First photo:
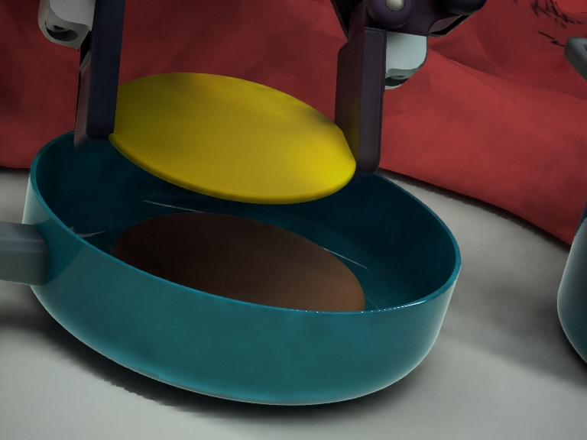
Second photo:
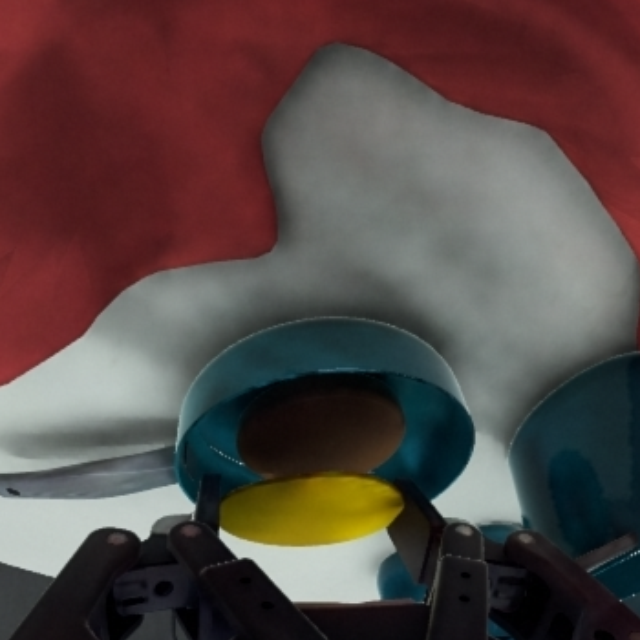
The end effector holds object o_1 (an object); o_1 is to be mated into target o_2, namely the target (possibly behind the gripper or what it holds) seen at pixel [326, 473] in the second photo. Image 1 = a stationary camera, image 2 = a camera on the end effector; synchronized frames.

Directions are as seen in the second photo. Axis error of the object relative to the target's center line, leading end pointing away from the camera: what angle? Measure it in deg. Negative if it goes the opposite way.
-4.5
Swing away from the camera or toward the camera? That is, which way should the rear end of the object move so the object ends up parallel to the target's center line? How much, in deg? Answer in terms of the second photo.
Toward, 4.5°
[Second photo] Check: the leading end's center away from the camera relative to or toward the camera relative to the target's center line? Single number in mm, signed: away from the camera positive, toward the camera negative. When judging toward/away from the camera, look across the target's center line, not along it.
-5
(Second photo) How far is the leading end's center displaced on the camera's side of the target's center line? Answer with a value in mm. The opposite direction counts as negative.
5
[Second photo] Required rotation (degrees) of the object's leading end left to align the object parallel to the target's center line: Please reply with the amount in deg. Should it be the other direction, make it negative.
1.6
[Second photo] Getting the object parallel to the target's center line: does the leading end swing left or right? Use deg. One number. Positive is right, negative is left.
-1.6
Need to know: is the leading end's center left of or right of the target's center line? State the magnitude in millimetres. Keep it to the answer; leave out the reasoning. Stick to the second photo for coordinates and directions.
Left, 8 mm
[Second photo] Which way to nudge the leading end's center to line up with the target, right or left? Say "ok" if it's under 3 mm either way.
Right
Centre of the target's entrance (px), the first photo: (247, 208)
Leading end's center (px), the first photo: (228, 138)
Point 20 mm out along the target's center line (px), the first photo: (264, 137)
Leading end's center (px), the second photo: (308, 511)
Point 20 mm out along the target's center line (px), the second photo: (331, 522)
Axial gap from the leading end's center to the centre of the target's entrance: 17 mm
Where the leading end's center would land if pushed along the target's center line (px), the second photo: (305, 469)
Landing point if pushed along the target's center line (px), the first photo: (214, 199)
